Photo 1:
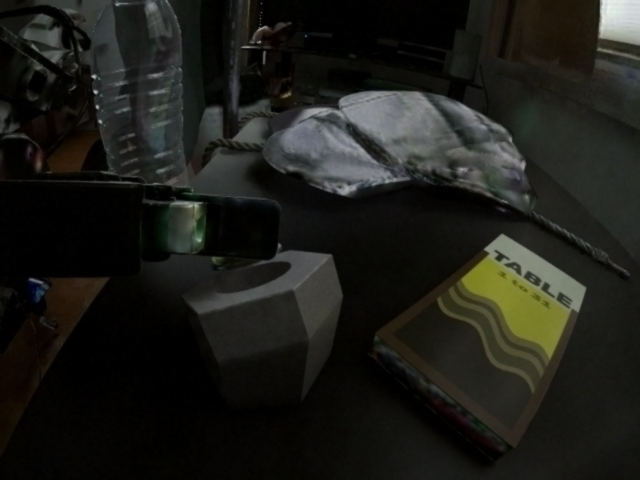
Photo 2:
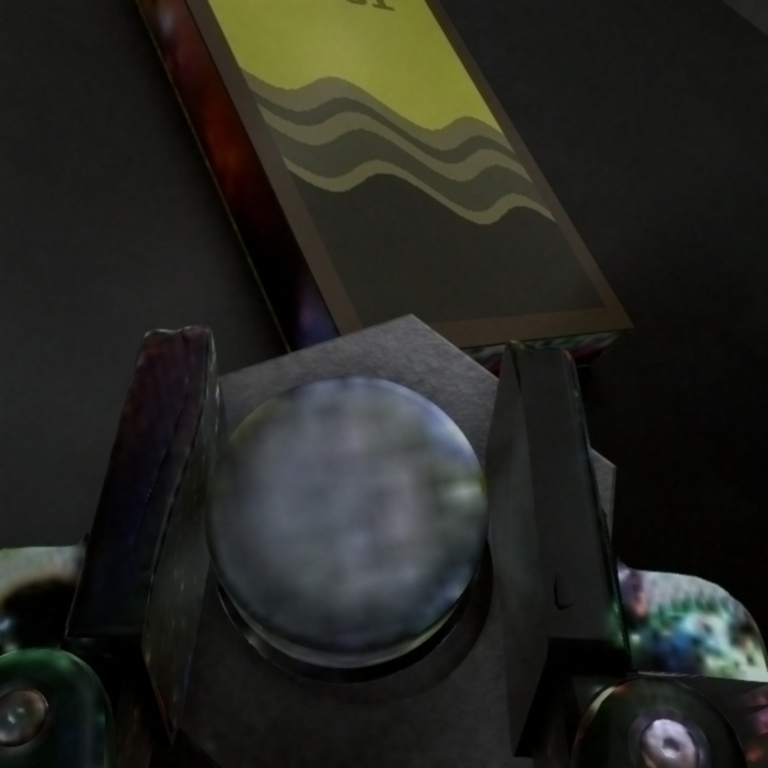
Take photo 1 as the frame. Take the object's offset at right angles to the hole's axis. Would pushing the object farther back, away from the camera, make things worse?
Yes

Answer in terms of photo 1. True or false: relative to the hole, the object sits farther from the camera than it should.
True

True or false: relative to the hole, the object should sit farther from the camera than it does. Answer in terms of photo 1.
False

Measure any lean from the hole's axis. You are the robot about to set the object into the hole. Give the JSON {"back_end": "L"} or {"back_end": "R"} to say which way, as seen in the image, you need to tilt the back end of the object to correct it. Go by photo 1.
{"back_end": "L"}

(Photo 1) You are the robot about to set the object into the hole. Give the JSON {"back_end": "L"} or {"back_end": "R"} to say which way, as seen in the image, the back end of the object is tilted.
{"back_end": "R"}
